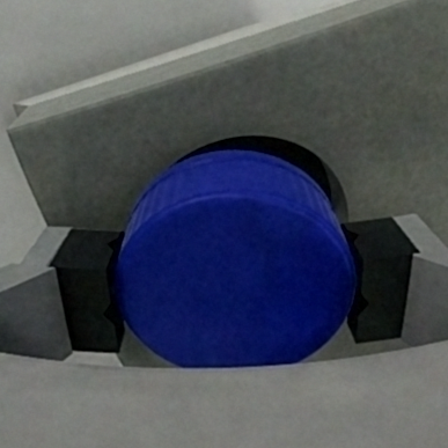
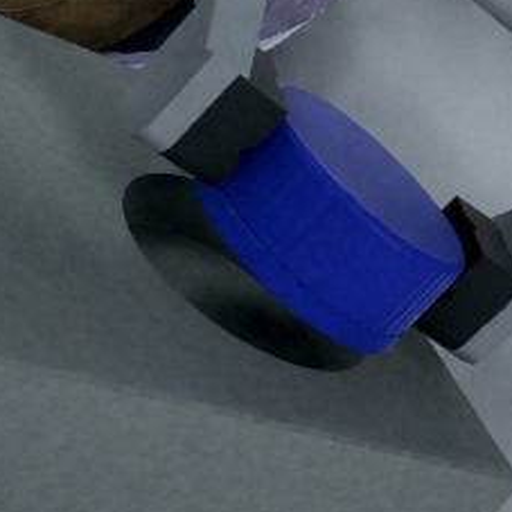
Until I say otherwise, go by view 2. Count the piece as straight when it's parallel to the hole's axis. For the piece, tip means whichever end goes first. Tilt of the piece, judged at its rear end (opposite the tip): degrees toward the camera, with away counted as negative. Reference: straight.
-4°

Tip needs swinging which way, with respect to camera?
Away from the camera.

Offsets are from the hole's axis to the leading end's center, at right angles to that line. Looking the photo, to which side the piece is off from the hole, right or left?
Right

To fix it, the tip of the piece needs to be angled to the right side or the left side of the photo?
It needs to be angled to the right side.

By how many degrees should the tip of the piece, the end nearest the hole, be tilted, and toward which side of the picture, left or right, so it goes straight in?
8° to the right

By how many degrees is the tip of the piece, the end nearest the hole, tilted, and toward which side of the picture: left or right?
8° to the left
